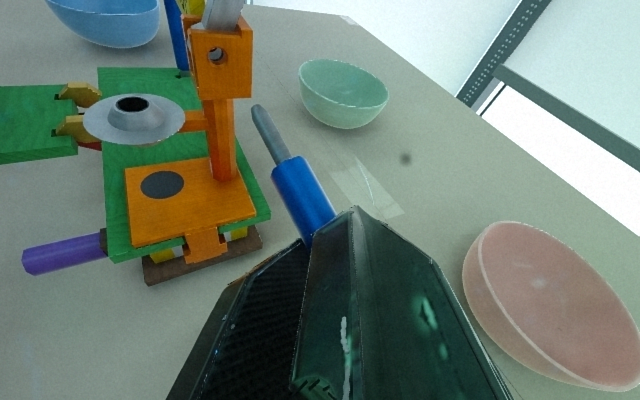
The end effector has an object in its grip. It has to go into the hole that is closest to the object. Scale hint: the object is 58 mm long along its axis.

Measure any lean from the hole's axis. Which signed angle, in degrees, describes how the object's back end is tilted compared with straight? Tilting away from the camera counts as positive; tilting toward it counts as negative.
+16.4°

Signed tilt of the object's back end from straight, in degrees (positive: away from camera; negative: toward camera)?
+16.4°

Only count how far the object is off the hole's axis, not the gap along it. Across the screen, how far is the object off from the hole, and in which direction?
4 mm to the right

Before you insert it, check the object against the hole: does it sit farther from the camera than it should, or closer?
Farther

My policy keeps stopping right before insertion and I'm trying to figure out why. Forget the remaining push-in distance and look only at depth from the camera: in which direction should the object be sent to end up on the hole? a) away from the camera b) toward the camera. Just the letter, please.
b

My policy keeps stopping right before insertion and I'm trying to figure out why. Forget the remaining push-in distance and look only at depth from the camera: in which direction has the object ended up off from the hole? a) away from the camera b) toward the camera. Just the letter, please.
a
